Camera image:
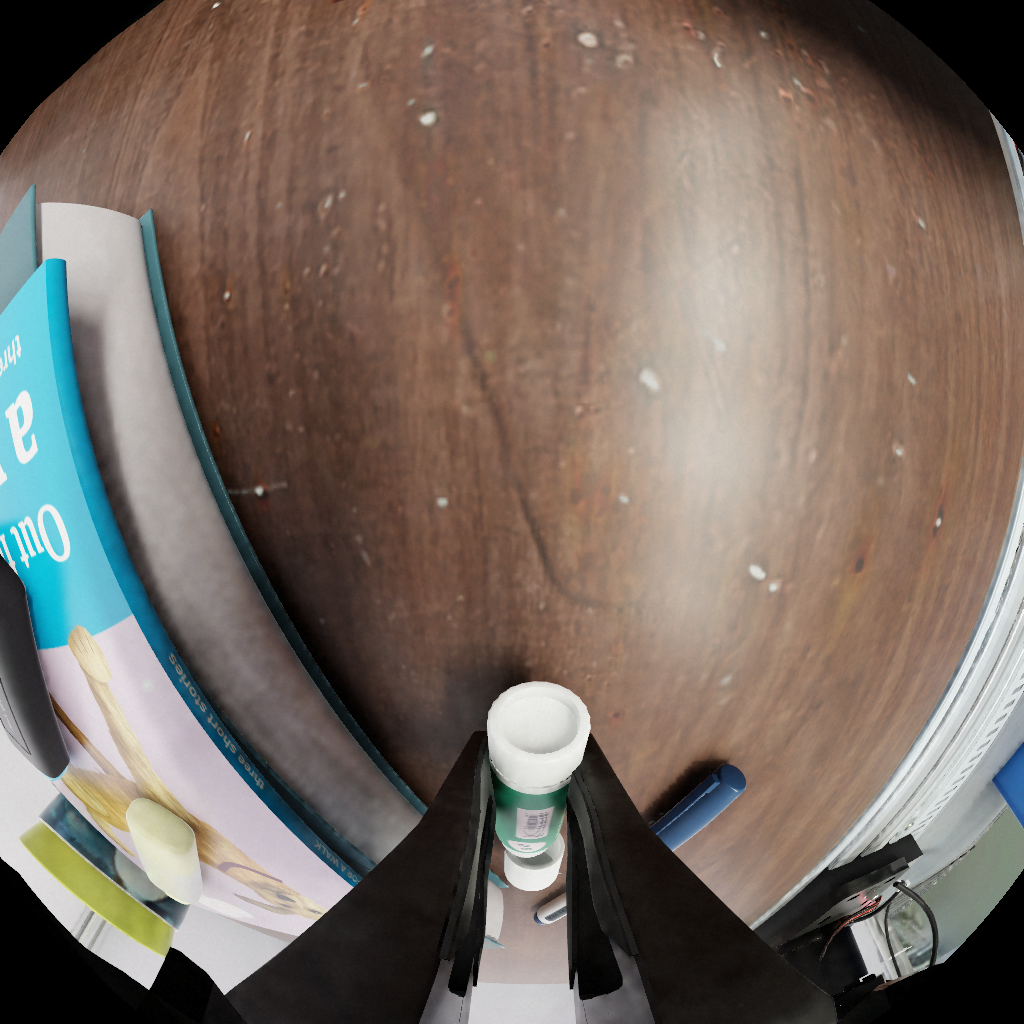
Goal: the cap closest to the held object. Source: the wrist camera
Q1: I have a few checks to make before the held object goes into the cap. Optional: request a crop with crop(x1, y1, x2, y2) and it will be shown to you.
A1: crop(410, 730, 630, 950)
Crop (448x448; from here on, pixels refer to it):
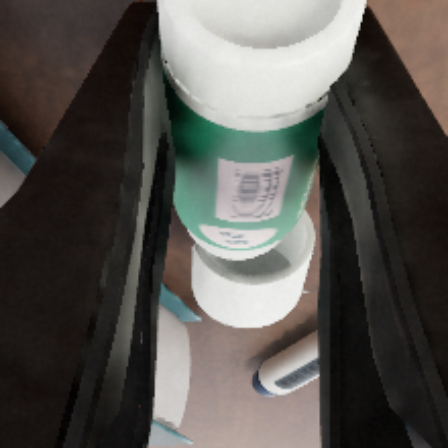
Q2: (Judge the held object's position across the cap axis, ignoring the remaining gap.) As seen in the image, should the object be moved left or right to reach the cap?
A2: Right
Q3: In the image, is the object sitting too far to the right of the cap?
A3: No
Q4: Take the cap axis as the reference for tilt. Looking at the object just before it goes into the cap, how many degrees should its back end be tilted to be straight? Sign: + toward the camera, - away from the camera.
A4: -12°
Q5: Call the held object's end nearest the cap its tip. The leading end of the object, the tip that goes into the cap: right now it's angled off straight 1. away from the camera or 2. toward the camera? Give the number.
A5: 1
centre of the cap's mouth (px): [254, 233]
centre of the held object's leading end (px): [236, 219]
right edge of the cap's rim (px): [307, 237]
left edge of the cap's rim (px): [201, 228]
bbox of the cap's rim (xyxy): [201, 193, 305, 276]
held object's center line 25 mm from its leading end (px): [242, 168]
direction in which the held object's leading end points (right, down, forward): [-0.01, 0.87, 0.49]
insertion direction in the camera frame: [-0.02, 0.95, 0.31]
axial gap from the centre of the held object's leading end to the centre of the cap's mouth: 4.4 mm
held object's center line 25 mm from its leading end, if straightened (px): [244, 137]
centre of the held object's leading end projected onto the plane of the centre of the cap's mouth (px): [235, 231]
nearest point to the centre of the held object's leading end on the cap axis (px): [255, 221]
